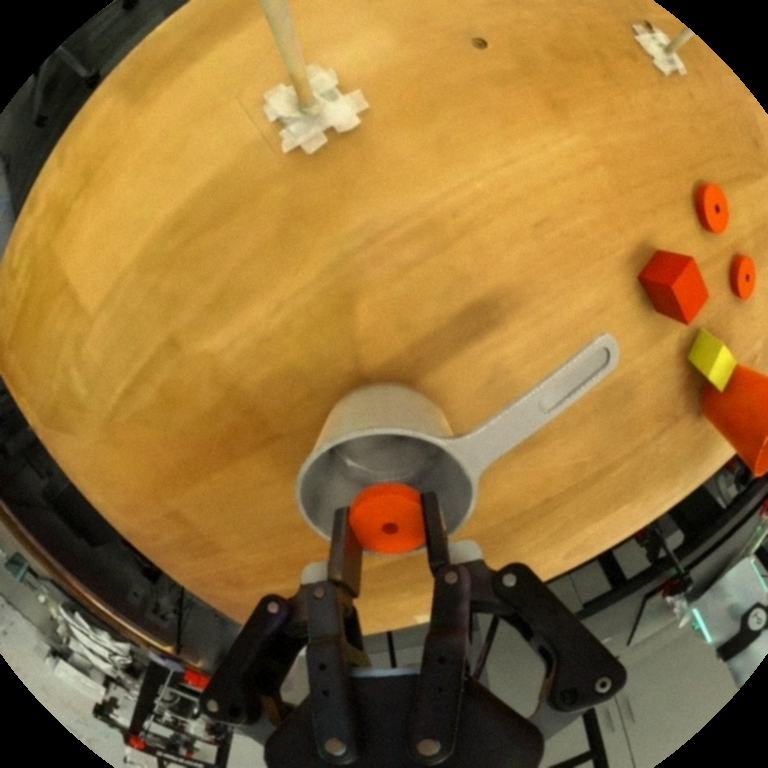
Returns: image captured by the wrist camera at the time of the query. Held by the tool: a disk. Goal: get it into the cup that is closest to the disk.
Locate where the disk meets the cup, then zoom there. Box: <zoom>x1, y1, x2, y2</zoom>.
<zoom>260, 300, 540, 580</zoom>
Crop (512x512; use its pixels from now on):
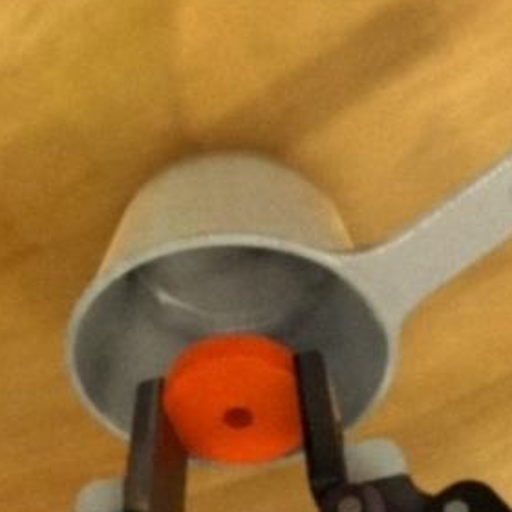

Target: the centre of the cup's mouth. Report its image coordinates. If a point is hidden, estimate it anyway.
[231, 375]

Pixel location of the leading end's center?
[237, 390]

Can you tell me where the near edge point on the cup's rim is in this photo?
[230, 245]

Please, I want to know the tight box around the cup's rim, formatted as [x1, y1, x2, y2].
[74, 246, 388, 464]

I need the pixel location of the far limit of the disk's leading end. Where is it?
[237, 439]

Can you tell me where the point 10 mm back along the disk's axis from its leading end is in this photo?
[236, 417]

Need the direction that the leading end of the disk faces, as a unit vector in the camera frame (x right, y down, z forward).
[0.04, -0.33, 0.94]

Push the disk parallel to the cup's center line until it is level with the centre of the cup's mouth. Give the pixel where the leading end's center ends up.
[237, 378]

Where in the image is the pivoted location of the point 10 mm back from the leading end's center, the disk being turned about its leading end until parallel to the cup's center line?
[238, 420]

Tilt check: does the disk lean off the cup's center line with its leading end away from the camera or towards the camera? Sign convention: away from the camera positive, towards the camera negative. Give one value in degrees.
6

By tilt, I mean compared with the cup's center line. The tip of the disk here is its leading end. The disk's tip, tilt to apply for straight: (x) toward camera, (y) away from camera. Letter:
x

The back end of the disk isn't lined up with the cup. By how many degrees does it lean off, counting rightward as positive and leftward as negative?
-2°

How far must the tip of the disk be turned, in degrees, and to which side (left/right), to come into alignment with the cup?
2 degrees, left

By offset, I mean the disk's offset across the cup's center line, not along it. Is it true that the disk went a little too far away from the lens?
Yes

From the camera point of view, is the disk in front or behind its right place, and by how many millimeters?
Behind, 1 mm
